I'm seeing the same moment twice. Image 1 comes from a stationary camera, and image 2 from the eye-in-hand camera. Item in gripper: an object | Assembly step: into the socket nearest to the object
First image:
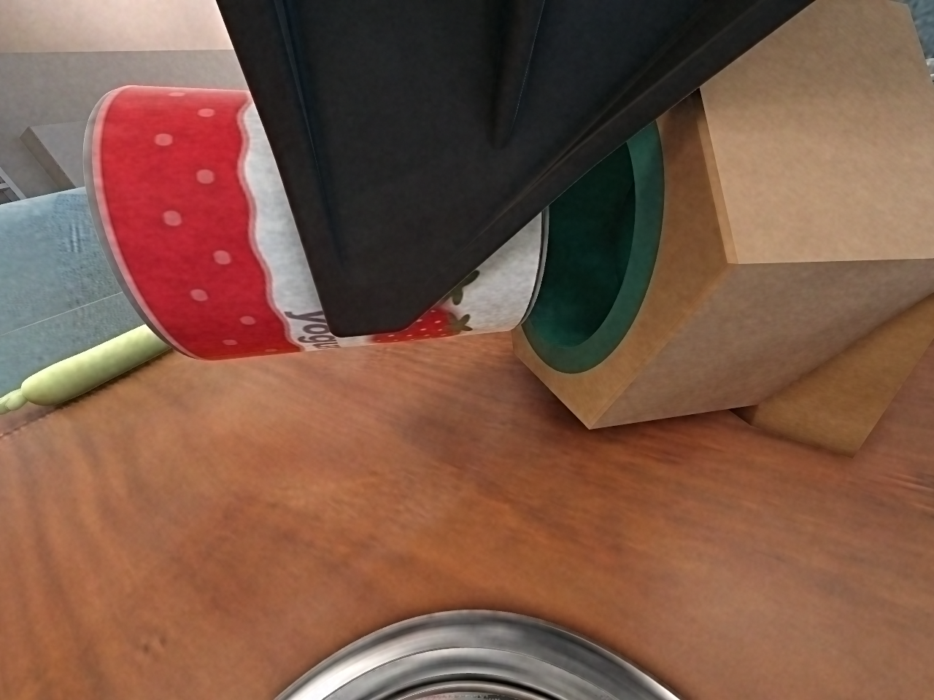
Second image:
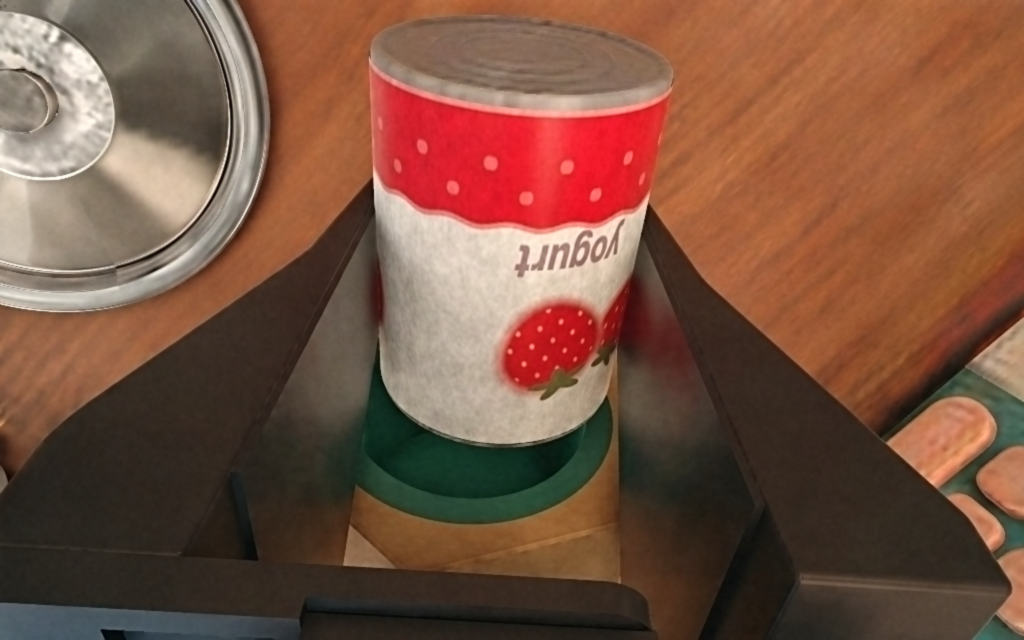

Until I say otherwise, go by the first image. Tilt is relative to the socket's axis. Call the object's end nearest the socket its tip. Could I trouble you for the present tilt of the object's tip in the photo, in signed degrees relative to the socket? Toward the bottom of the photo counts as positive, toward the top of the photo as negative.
-1.9°
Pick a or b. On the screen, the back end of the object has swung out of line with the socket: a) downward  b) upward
a
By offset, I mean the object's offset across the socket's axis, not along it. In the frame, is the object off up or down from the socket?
up
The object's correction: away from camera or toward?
Toward the camera.
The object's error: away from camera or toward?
Away from the camera.
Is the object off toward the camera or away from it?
away
